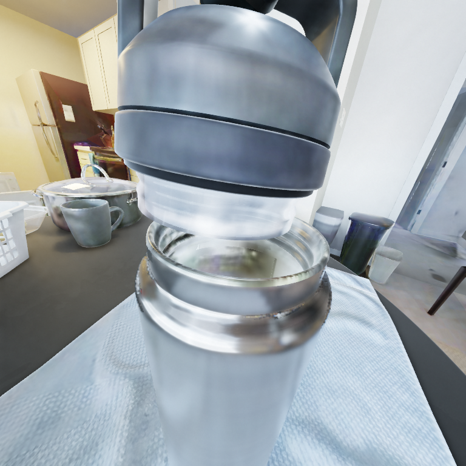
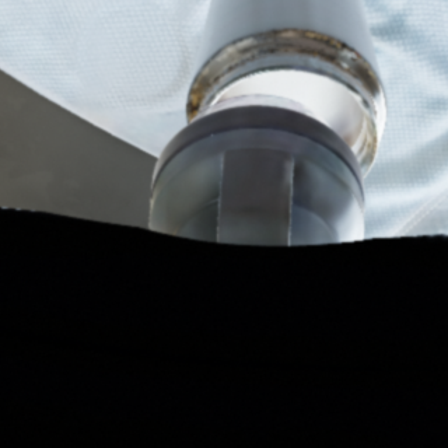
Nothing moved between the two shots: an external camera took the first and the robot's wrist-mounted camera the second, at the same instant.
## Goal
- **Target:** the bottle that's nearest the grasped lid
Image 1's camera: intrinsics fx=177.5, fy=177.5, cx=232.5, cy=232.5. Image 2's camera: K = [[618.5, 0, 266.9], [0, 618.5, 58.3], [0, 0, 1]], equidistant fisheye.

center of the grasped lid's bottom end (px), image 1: [218, 207]
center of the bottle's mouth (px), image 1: [238, 225]
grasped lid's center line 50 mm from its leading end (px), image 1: [236, 75]
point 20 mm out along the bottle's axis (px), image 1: [243, 178]
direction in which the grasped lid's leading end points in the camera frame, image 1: [-0.16, 0.90, 0.39]
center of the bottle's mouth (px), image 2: [286, 146]
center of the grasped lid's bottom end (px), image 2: [259, 167]
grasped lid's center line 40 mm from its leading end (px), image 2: [256, 234]
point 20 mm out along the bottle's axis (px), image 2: [287, 179]
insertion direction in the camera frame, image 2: [0.02, -0.50, 0.86]
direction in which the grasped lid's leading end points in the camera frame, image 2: [0.02, -0.43, 0.90]
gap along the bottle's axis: 4.7 mm
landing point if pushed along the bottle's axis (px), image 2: [259, 160]
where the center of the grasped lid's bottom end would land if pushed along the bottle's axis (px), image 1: [218, 217]
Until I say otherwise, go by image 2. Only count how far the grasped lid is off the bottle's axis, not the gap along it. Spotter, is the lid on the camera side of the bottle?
No
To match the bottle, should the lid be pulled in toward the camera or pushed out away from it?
Pulled in
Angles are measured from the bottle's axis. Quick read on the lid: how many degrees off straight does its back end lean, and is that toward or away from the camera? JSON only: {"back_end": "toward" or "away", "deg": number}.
{"back_end": "toward", "deg": 5}
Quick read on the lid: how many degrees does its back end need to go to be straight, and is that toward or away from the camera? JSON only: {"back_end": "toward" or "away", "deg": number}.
{"back_end": "away", "deg": 5}
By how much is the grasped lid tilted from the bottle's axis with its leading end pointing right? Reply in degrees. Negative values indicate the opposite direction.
0
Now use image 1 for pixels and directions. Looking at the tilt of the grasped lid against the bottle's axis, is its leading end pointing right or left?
left
